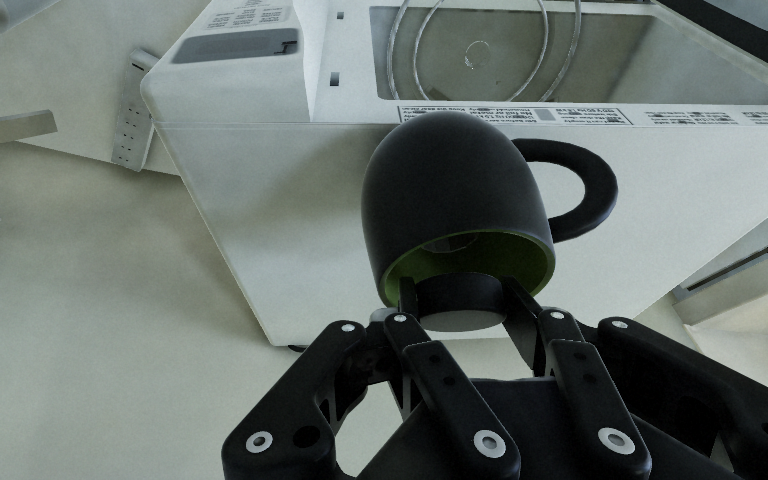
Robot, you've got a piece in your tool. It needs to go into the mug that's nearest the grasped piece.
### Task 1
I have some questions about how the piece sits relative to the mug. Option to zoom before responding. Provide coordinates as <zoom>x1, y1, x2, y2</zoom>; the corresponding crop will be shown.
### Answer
<zoom>240, 110, 610, 480</zoom>
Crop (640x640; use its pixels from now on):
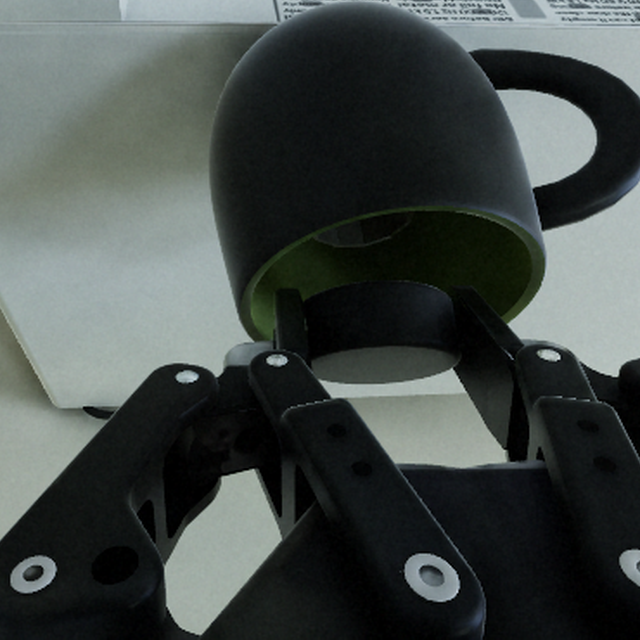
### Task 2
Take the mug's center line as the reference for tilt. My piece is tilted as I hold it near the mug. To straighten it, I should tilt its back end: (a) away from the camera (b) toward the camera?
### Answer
b
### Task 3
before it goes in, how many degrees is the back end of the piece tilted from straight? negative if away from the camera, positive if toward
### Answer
-10°
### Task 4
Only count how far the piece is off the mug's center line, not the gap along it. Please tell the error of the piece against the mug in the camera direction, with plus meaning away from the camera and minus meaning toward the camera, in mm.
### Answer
-8.3 mm
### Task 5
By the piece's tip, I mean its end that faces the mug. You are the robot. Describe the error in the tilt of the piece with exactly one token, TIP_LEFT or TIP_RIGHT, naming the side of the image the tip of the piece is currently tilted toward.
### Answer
TIP_RIGHT
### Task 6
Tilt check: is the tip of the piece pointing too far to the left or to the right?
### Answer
right
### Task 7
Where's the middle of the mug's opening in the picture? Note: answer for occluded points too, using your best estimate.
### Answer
(388, 303)
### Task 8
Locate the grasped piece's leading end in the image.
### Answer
(372, 307)
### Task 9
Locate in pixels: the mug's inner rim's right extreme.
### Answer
(535, 274)
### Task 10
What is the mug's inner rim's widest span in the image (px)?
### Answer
289 px
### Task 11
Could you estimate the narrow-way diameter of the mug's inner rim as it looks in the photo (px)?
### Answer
147 px
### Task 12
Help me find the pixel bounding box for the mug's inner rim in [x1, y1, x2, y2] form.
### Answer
[248, 211, 534, 366]
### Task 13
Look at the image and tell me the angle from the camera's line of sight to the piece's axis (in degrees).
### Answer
70 deg
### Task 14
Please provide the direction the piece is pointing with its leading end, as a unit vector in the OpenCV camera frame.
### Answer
[0.00, -0.88, 0.47]
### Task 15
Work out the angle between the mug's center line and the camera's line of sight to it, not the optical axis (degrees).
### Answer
60 deg
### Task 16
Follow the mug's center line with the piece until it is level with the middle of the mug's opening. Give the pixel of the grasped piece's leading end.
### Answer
(368, 292)
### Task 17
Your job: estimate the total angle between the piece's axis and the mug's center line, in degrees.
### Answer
12 deg
